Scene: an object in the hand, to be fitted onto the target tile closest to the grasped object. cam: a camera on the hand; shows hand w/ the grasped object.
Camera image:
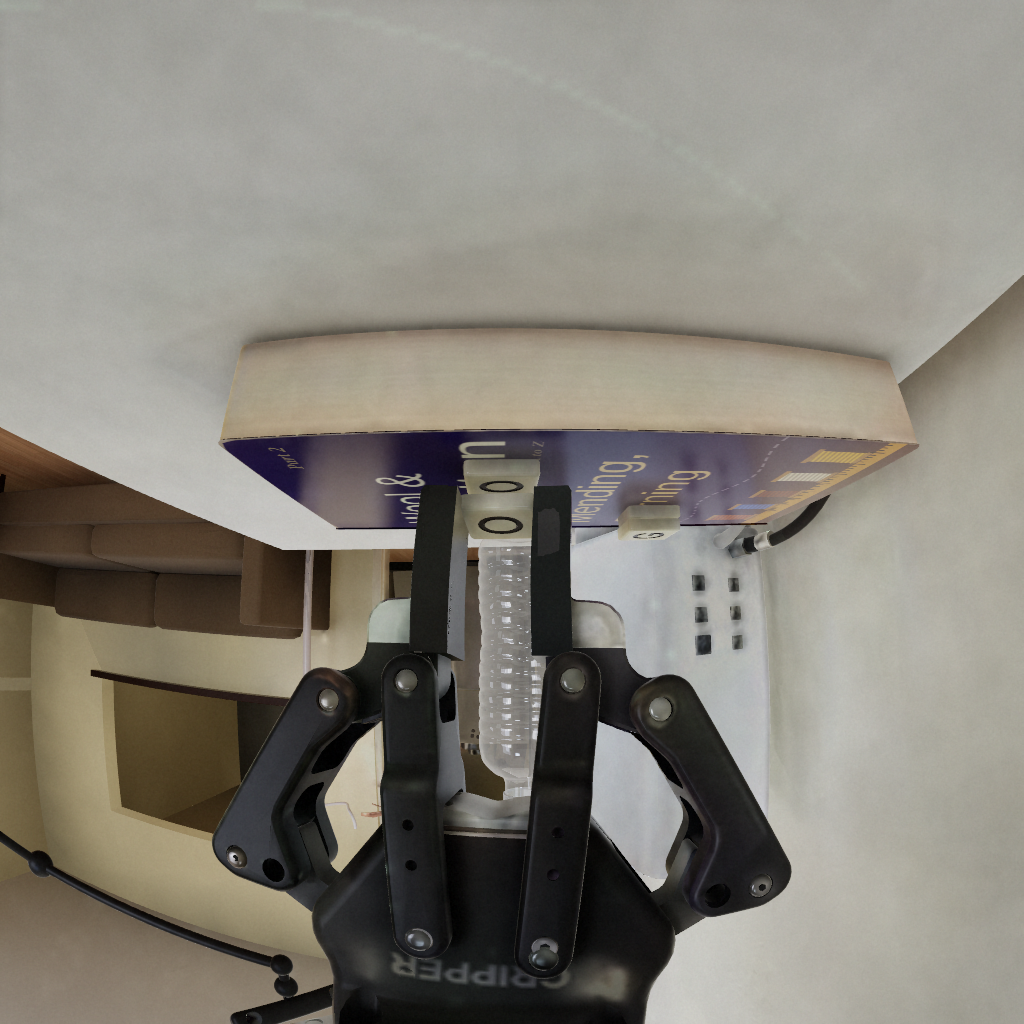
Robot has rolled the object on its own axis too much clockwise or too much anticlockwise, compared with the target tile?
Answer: anticlockwise

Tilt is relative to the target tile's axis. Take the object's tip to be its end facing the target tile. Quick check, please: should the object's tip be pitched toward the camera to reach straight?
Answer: Yes

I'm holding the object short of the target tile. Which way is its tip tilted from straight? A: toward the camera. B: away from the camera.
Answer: B

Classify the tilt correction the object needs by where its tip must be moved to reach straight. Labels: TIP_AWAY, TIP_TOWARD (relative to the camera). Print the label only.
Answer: TIP_TOWARD

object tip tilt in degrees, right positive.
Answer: 3

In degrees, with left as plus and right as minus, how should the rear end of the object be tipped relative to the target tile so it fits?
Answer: -3°

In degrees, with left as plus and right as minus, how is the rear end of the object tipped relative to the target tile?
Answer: +3°
